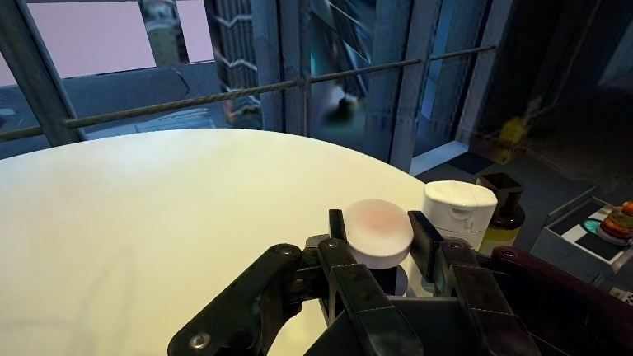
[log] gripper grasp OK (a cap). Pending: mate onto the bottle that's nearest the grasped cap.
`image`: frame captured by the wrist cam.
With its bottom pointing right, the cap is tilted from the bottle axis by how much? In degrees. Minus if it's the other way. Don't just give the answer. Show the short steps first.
Bottom at [374, 238]
10 mm back along its center line: [376, 227]
If it were straight, that would be at [375, 224]
The difference has a component of 0.7 px right
At about 1.88 px/mm, that's 0.7 / 1.88 = 0.4 mm
Its rear end leans asin(0.4 / 10) = 2° that way, so its bottom points left
Answer: -2
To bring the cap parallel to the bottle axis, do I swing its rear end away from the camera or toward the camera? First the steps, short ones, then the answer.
If it were straight, the cap would be seen about 47° from end-on
It's seen about 37° from end-on
Its rear end leans 47 - 37 = 10° toward the camera, so its bottom points away from the camera
Answer: away
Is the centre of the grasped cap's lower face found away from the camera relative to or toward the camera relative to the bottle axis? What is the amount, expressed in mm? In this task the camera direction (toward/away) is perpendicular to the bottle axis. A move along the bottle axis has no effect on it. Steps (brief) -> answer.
Bottom at [374, 238], bottle at [377, 276]
Gap along the axis ≈ 24.4 mm
Pushed straight on, it lands at [370, 267]
Its miss has a component of 7.1 px away from the camera
Scale that way ≈ 1.3 px/mm
Offset = 7.1 / 1.3 = 5.5 mm
Answer: away, 5.5 mm
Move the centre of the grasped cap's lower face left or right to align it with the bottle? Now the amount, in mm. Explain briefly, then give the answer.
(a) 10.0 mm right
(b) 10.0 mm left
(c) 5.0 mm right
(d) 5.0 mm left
Bottom at [374, 238], bottle at [377, 276]
Gap along the axis ≈ 24.4 mm
Pushed straight on, it lands at [370, 267]
Its miss has a component of 8.5 px left
Scale that way ≈ 1.71 px/mm
Offset = 8.5 / 1.71 = 5.0 mm
Answer: c
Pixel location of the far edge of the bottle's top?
[380, 254]
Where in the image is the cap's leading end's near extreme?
[369, 268]
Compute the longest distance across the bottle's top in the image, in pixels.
61 px
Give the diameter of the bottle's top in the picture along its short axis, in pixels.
46 px
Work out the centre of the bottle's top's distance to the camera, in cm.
18.6 cm
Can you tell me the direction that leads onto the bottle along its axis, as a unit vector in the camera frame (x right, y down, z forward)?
[0.01, 0.85, 0.53]
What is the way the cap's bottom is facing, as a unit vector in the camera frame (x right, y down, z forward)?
[0.02, 0.74, 0.67]
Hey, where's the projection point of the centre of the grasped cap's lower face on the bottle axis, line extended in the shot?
[382, 246]
